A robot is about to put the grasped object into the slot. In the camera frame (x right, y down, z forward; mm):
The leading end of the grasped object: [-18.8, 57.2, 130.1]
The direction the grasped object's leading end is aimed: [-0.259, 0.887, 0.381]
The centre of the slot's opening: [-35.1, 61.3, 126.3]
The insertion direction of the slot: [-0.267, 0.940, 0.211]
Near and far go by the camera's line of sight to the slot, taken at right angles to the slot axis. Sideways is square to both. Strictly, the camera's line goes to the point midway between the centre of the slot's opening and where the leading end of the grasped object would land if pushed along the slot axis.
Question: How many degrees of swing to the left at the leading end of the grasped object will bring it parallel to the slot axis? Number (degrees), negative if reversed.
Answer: 0

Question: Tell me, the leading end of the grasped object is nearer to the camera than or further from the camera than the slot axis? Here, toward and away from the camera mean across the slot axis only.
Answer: Further

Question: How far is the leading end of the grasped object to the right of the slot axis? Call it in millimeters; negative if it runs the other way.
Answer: 15

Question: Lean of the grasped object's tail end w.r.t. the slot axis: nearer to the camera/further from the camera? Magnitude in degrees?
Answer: Nearer, 10 degrees
